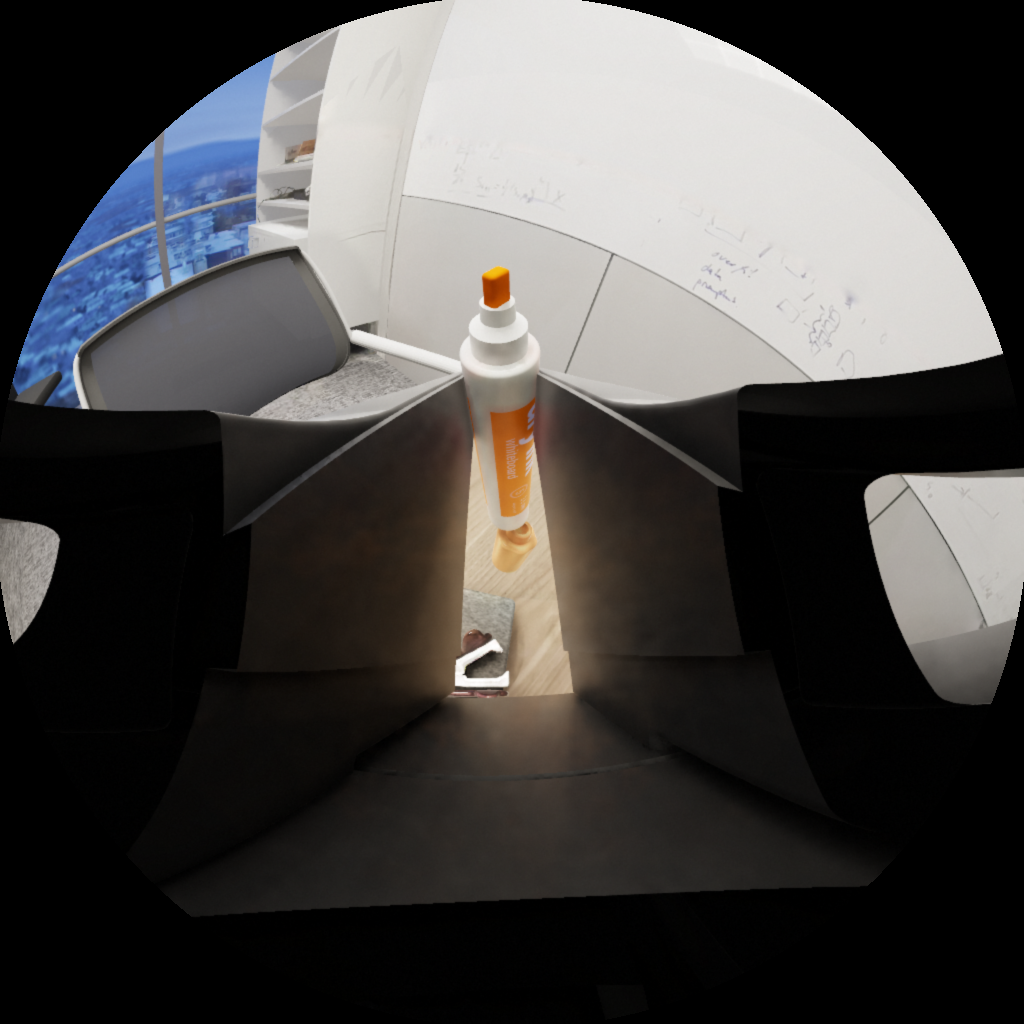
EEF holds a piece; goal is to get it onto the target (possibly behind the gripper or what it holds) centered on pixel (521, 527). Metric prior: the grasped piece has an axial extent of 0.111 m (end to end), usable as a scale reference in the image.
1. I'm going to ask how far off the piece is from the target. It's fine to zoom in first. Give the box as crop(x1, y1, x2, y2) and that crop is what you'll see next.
crop(460, 420, 590, 550)
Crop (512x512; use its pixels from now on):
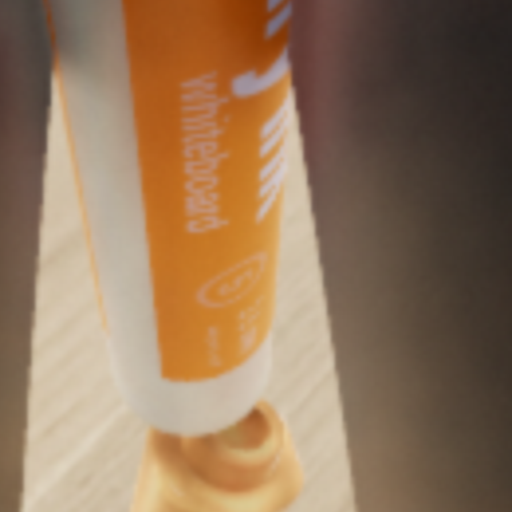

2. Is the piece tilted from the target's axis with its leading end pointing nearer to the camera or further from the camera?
Further

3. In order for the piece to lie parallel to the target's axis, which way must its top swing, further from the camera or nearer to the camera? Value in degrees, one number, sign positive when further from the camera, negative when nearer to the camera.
20

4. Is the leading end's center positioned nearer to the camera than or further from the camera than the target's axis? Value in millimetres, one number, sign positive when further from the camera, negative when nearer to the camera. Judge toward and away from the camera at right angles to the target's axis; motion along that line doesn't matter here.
0.3

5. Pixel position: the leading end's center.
(190, 362)

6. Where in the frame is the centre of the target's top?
(241, 424)

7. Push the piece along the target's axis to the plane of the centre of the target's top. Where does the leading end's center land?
(177, 395)
